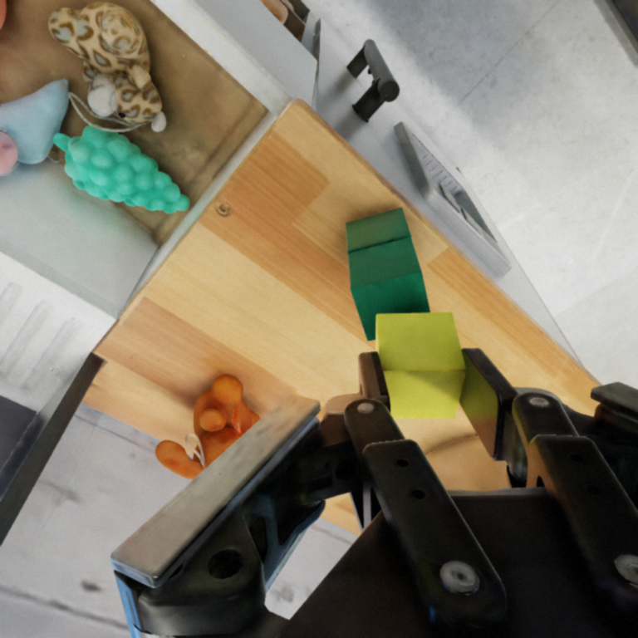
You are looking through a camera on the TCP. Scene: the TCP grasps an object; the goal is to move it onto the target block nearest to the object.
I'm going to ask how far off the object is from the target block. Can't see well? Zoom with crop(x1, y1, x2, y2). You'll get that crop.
crop(300, 230, 480, 410)
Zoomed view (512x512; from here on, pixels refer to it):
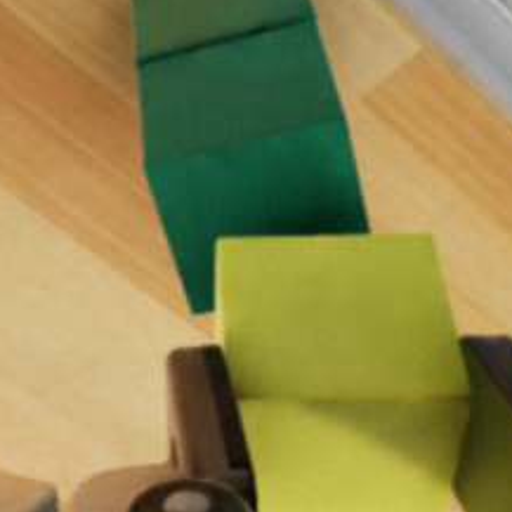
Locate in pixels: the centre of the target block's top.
(264, 224)
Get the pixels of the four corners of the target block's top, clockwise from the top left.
(141, 169), (347, 117), (381, 275), (191, 319)
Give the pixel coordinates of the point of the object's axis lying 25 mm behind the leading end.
(336, 444)
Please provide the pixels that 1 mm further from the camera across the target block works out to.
5.4
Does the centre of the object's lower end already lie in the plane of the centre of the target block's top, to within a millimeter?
No
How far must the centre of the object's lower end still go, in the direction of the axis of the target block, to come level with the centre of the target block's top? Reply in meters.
0.0094 m
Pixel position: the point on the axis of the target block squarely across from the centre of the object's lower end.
(272, 264)
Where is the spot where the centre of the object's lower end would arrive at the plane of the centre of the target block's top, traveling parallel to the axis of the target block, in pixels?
(307, 266)
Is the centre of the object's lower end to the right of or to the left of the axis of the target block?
Right
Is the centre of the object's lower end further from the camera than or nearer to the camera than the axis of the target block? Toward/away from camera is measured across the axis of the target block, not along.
Further
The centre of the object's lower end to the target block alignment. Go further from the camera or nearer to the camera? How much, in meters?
Nearer, 0.0094 m
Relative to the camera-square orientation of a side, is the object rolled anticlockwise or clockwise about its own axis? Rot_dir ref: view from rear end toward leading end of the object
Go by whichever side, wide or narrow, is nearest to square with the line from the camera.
Clockwise
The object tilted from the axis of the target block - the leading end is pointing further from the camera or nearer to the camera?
Nearer
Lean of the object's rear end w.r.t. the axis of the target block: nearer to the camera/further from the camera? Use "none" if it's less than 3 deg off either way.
Further
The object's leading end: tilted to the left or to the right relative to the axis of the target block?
Right
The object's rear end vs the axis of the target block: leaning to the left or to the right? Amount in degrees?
Left, 3 deg
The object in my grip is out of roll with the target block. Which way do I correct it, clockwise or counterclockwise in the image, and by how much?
Counterclockwise, by 14°.
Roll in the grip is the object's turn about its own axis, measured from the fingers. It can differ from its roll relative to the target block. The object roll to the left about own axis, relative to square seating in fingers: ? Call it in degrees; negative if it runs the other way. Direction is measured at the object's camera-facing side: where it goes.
+1
